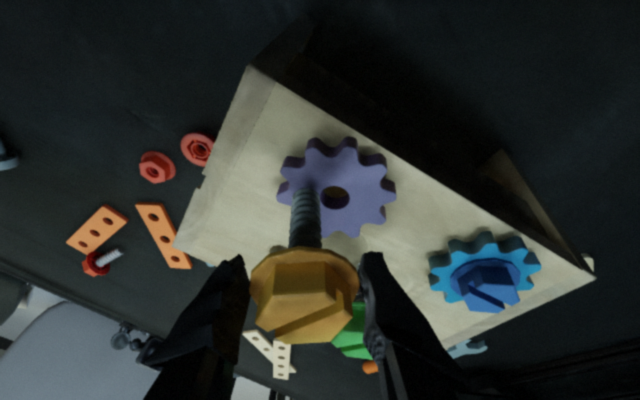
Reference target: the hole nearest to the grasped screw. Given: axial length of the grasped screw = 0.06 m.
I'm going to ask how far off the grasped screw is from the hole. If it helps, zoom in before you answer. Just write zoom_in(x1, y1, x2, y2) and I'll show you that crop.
zoom_in(230, 130, 380, 280)
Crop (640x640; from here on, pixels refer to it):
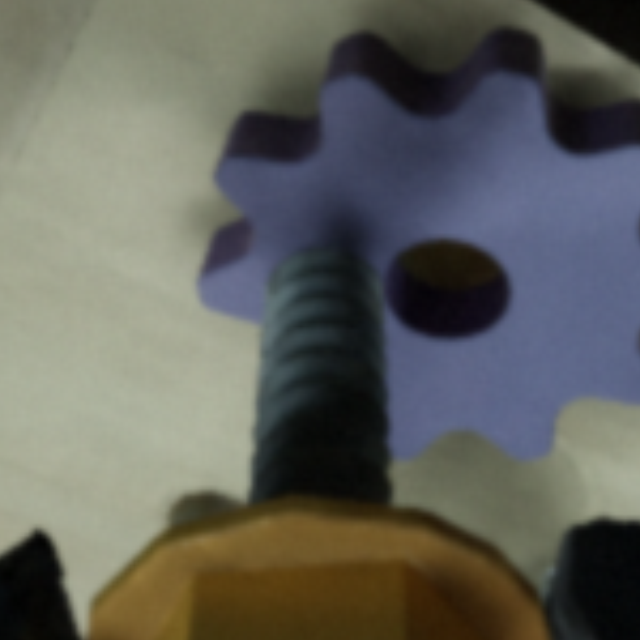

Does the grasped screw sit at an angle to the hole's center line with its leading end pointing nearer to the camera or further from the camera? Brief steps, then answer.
Leading end at [328, 284]
30 mm back along its center line: [326, 497]
If it were straight, that would be at [279, 507]
The difference has a component of 15.5 px nearer to the camera
At about 7.98 px/mm, that's 15.5 / 7.98 = 1.9 mm
Its rear end leans asin(1.9 / 30) = 4° that way, so its leading end points further from the camera
Final answer: further

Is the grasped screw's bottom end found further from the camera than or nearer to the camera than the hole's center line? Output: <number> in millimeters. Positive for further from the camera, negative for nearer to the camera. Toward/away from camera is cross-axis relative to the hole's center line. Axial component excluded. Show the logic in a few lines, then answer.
Leading end at [328, 284], hole at [446, 291]
Gap along the axis ≈ 4.9 mm
Pushed straight in, it lands at [335, 255]
Its miss has a component of 17.4 px nearer to the camera
Scale that way ≈ 7.47 px/mm
Offset = 17.4 / 7.47 = 2.3 mm
Final answer: -2.3
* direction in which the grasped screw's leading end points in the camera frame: [-0.03, -0.60, 0.80]
